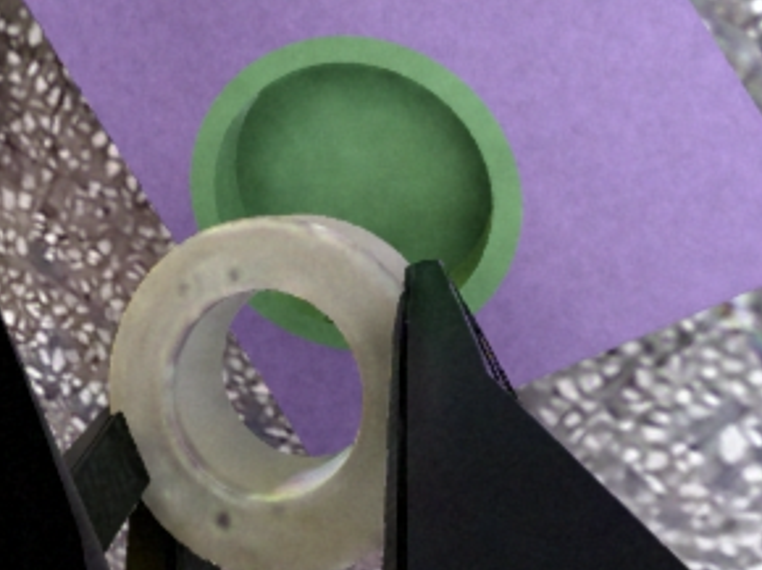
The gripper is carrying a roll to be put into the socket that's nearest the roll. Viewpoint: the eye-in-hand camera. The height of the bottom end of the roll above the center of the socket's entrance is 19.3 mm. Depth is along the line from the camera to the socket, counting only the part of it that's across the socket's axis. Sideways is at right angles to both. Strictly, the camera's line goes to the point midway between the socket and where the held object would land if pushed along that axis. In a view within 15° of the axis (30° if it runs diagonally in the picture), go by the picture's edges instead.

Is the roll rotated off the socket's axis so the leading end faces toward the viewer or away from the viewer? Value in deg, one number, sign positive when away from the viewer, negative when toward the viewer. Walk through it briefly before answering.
Leading end at [303, 365]
10 mm back along its center line: [282, 379]
If it were straight, that would be at [284, 407]
The difference has a component of 20.1 px toward the viewer
At about 6.6 px/mm, that's 20.1 / 6.6 = 3.0 mm
Its back end leans asin(3.0 / 10) = 17° that way, so its leading end points away from the viewer
Answer: 17
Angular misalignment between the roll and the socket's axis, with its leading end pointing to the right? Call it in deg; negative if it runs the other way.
10
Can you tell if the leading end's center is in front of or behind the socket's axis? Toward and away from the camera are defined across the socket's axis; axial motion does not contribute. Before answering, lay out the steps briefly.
Leading end at [303, 365], socket at [347, 198]
Gap along the axis ≈ 19.3 mm
Pushed straight in, it lands at [333, 300]
Its miss has a component of 96.5 px away from the viewer
Scale that way ≈ 5.63 px/mm
Offset = 96.5 / 5.63 = 17.1 mm
Answer: Behind
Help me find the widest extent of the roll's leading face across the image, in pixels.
314
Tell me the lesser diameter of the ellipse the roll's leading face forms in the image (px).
284
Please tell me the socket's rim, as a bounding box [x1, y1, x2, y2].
[214, 62, 492, 327]
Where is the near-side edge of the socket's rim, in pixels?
[406, 75]
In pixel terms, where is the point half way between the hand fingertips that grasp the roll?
[286, 365]
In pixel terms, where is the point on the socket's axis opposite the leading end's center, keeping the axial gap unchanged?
[319, 249]
